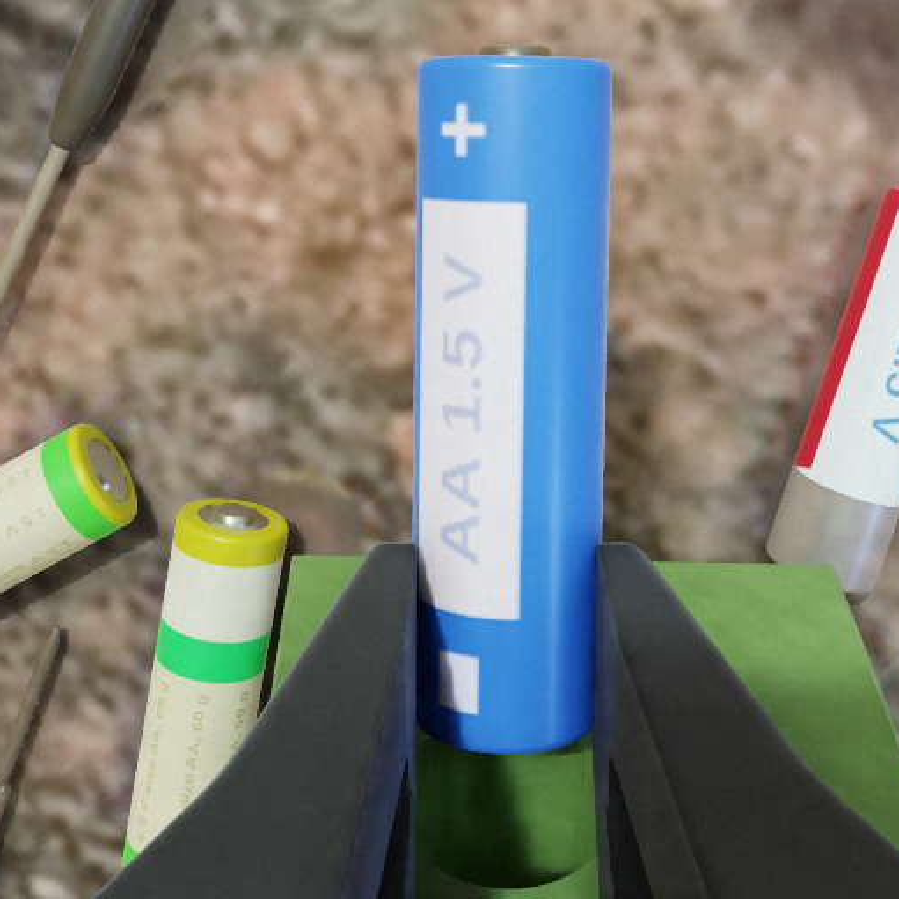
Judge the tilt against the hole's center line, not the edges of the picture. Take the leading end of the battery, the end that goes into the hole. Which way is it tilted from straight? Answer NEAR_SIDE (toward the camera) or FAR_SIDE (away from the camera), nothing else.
NEAR_SIDE
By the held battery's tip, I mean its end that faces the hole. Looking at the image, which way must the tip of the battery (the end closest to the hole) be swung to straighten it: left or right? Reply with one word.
left
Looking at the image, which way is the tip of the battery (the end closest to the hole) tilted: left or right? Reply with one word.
right
